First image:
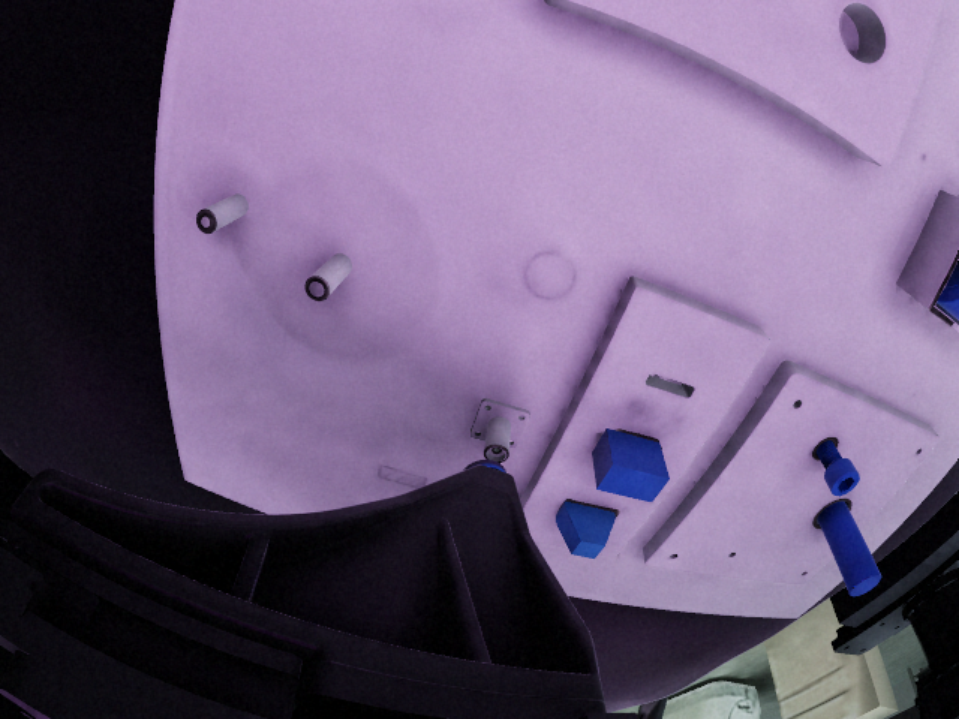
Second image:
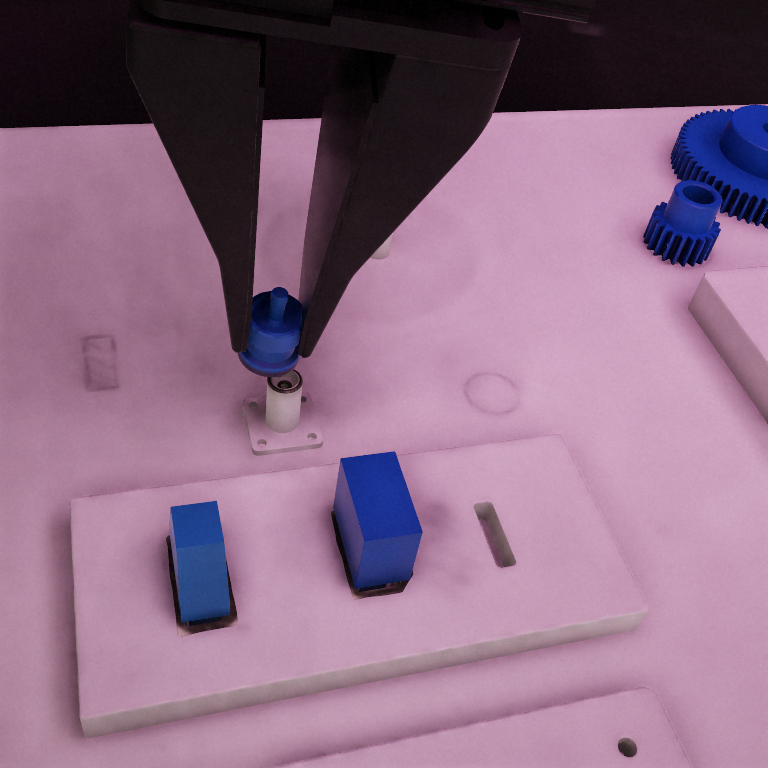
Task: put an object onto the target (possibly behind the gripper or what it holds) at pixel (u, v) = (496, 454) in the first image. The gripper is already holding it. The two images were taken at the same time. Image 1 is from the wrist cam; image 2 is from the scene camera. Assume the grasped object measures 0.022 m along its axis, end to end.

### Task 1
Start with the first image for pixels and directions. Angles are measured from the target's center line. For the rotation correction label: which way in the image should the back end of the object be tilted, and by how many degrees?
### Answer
Left, 10°

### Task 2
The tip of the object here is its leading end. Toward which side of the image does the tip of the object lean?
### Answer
Left

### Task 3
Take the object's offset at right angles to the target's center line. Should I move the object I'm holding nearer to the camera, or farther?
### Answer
I should move it nearer.

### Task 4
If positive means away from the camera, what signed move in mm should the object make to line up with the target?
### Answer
-3 mm

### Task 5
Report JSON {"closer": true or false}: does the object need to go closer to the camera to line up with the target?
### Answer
{"closer": true}

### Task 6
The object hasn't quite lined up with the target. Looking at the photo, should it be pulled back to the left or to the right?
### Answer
It should be pulled back to the right.
